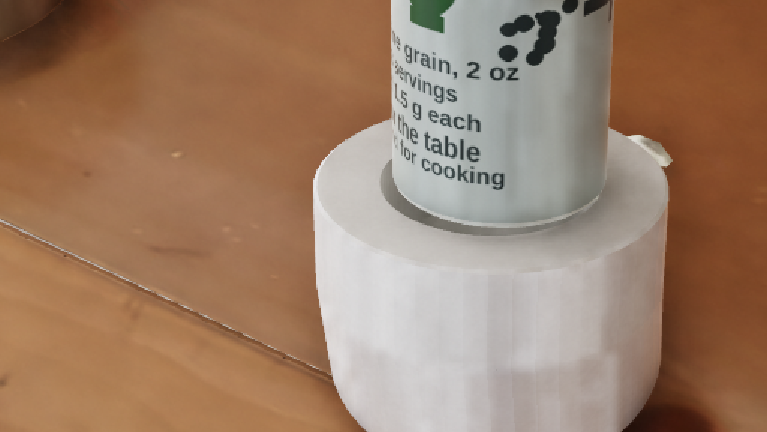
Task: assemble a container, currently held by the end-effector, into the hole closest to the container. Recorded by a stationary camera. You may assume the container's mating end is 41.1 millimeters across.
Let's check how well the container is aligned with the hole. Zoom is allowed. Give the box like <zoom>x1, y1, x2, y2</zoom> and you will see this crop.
<zoom>300, 0, 700, 400</zoom>
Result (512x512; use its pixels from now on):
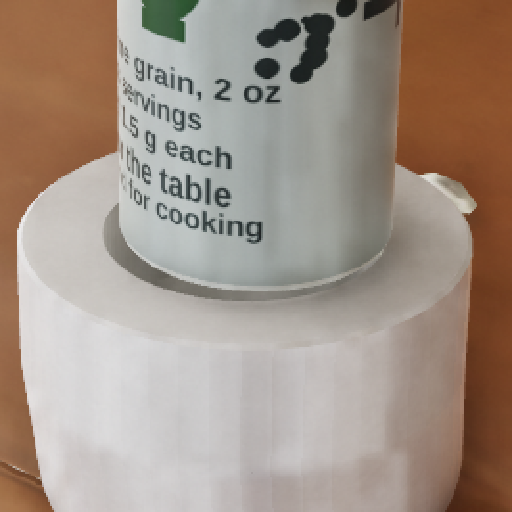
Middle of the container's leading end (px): (255, 229)
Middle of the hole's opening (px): (244, 231)
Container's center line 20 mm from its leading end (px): (258, 108)
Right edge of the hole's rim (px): (386, 233)
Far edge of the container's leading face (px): (256, 168)
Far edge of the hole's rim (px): (245, 168)
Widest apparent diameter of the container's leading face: 270 px
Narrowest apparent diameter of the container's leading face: 125 px
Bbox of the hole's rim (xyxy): [102, 168, 386, 300]
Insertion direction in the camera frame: [0.01, 0.88, 0.48]
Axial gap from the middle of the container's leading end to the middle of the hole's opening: 0.09 cm
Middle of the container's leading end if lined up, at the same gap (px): (244, 226)
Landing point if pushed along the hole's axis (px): (255, 234)
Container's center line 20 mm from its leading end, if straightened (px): (257, 108)

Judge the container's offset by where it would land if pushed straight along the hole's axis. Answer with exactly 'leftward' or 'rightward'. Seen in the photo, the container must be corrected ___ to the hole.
leftward

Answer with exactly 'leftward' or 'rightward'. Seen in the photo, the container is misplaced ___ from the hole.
rightward

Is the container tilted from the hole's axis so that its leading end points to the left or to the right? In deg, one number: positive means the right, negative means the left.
0
